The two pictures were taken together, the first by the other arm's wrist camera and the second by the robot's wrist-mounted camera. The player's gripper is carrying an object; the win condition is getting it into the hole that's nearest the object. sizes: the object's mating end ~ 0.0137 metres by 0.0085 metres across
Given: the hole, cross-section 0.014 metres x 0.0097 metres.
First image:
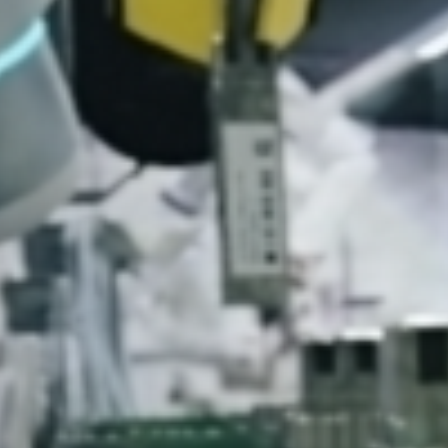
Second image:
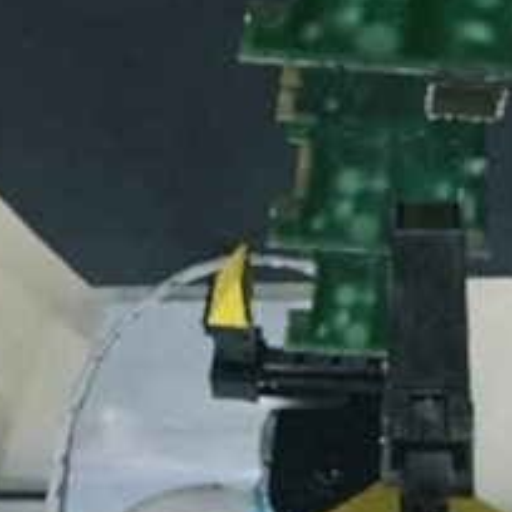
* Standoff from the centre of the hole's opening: 20 mm
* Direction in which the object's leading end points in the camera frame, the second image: [0.02, -0.79, 0.61]
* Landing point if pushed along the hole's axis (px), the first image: (259, 404)
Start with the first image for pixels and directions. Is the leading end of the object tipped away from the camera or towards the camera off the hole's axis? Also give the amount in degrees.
4 degrees towards
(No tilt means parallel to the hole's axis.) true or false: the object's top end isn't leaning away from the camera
false
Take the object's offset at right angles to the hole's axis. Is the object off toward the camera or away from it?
toward
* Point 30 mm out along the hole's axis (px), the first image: (282, 261)
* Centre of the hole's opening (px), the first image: (288, 402)
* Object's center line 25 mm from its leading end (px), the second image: (428, 315)
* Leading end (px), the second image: (428, 199)
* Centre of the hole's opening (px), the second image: (465, 102)
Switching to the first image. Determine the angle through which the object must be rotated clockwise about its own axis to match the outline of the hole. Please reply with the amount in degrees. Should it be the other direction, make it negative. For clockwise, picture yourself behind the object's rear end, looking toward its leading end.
7
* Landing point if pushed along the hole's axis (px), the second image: (429, 118)
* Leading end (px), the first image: (255, 308)
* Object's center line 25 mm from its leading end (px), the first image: (249, 189)
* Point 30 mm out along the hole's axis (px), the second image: (469, 230)
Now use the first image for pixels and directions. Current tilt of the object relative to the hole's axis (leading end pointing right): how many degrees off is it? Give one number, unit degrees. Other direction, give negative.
0
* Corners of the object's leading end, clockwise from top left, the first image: (219, 311), (226, 306), (292, 305), (283, 309)
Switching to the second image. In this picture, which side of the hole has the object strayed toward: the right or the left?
It has strayed toward the left.
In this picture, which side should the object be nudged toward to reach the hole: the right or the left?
It should be nudged toward the right.
